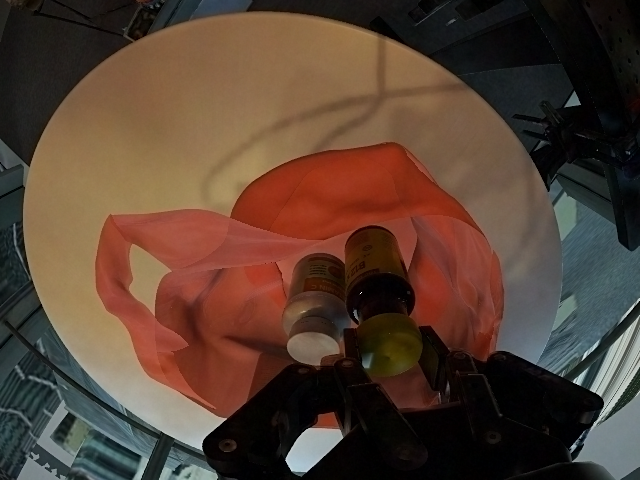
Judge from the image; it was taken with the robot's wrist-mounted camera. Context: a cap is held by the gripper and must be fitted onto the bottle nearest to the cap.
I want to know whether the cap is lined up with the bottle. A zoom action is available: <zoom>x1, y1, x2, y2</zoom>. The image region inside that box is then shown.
<zoom>320, 260, 450, 390</zoom>
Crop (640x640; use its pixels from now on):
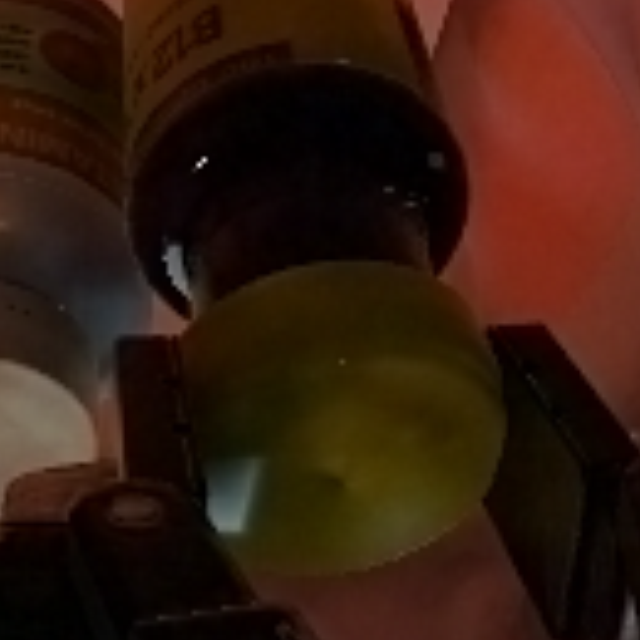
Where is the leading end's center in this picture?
(323, 385)
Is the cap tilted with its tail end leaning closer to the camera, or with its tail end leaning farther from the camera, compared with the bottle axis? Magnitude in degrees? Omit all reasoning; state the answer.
closer, 1 degree
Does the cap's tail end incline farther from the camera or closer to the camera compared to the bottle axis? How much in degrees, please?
closer, 1 degree
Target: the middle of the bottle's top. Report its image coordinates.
(320, 348)
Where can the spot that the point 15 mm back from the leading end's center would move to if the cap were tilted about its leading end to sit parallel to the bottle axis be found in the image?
(336, 483)
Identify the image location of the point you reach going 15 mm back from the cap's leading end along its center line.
(343, 480)
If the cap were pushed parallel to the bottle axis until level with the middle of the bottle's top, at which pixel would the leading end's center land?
(312, 310)
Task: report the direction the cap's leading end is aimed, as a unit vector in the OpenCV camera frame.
[0.01, -0.45, 0.89]
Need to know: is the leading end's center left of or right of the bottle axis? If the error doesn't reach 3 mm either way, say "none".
none
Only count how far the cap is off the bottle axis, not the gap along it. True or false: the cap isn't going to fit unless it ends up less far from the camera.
False
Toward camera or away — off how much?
7 mm toward the camera.
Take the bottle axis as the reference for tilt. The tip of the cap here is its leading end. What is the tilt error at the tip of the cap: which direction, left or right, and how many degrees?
Left, 3°
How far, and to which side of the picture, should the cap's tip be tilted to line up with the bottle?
3° to the right
